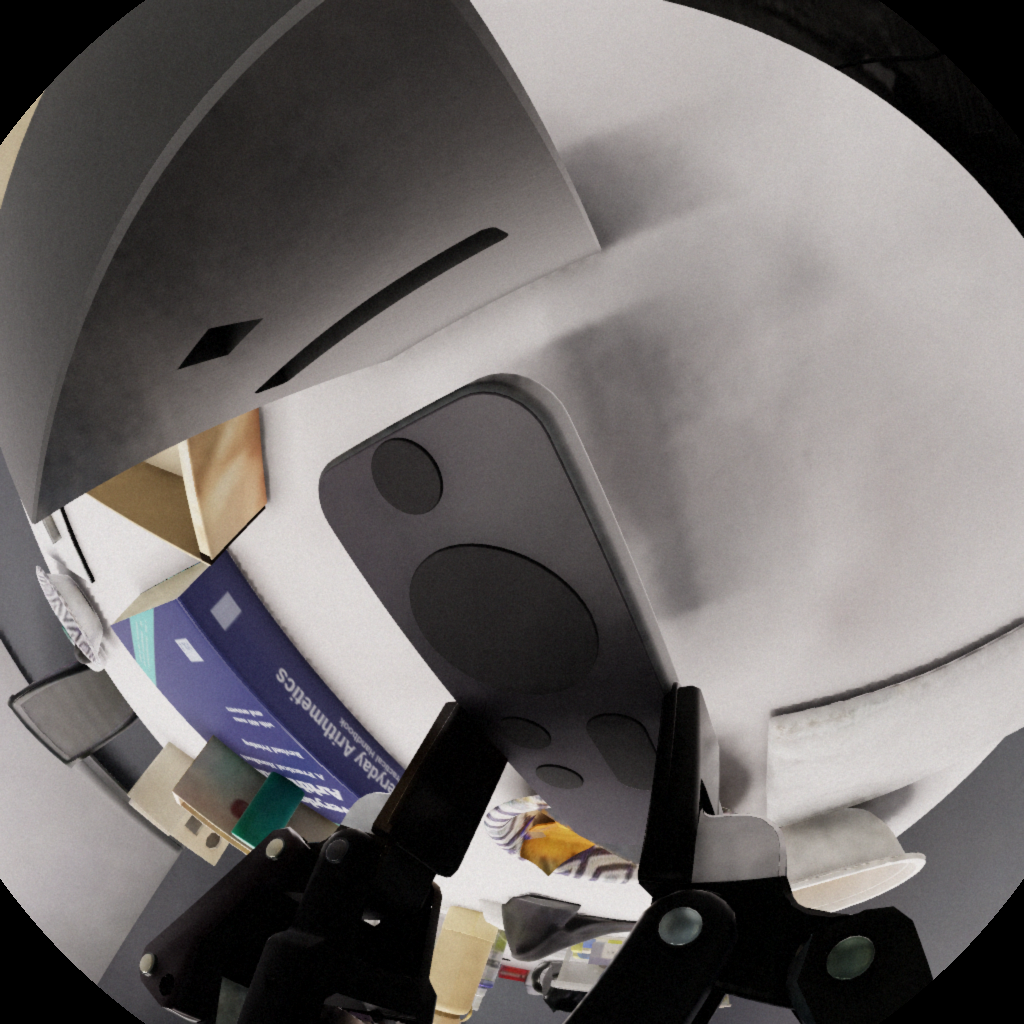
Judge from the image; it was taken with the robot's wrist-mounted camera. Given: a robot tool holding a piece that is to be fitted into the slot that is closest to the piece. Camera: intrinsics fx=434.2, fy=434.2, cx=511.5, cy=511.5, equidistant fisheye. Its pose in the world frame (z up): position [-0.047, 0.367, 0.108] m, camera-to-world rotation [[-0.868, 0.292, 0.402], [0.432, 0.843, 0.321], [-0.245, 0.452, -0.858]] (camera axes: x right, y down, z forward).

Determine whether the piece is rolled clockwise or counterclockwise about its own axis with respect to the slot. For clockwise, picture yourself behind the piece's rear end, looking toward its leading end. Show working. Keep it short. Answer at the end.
Across its leading end, its midline runs from [325, 463] to [498, 367]
Matched to the slot, that would run from [317, 468] to [503, 364]
So it's rolled about 6° counterclockwise
=> Counterclockwise
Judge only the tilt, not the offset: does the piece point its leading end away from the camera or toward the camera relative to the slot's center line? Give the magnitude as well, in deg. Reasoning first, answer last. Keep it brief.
Leading end at [395, 422]
50 mm back along its center line: [538, 663]
If it were straight, that would be at [534, 664]
The difference has a component of 1.6 px toward the camera
At about 3.2 px/mm, that's 1.6 / 3.2 = 0.5 mm
Its rear end leans asin(0.5 / 50) = 1° that way, so its leading end points away from the camera
=> Away, 1°
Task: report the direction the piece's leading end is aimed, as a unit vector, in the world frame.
[0.02, -1.00, 0.00]
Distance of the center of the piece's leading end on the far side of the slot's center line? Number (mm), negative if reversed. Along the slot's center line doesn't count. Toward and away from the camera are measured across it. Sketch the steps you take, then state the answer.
Leading end at [395, 422], slot at [360, 316]
Gap along the axis ≈ 17.0 mm
Pushed straight in, it lands at [344, 324]
Its miss has a component of 0.4 px toward the camera
Scale that way ≈ 1.49 px/mm
Offset = 0.4 / 1.49 = 0.3 mm
=> -0.3
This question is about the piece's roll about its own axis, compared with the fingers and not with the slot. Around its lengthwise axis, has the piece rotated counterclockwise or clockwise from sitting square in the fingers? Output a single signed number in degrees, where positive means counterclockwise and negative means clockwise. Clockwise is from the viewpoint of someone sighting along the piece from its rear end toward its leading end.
2
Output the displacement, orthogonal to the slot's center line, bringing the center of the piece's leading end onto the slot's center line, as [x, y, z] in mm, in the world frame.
[-2.1, 0.0, -1.7]
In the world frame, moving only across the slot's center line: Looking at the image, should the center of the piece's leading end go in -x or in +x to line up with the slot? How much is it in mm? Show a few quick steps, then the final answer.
Move right ≈ 2.6 mm, along [-0.85, 0.00, -0.53]
Move away from the camera ≈ 0.3 mm, along [0.53, 0.00, -0.85]
x: 2.6 × -0.85 + 0.3 × 0.53 = -2.1 mm
=> -x, 2.1 mm
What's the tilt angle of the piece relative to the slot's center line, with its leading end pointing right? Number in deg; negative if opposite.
-1
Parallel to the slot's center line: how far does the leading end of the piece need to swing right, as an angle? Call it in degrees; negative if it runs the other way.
1
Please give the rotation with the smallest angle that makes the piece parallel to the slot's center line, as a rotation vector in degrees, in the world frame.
[0, 0, -1]
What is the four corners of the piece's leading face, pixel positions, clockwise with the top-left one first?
[310, 473], [339, 455], [486, 373], [509, 361]
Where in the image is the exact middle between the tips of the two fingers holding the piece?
[580, 717]
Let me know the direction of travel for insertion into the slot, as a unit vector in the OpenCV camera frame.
[-0.43, -0.84, -0.32]
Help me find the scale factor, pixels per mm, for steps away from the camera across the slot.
1.5
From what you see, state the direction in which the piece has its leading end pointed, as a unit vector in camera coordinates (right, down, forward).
[-0.45, -0.84, -0.31]
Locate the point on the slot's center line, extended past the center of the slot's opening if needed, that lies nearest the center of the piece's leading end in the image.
[410, 413]
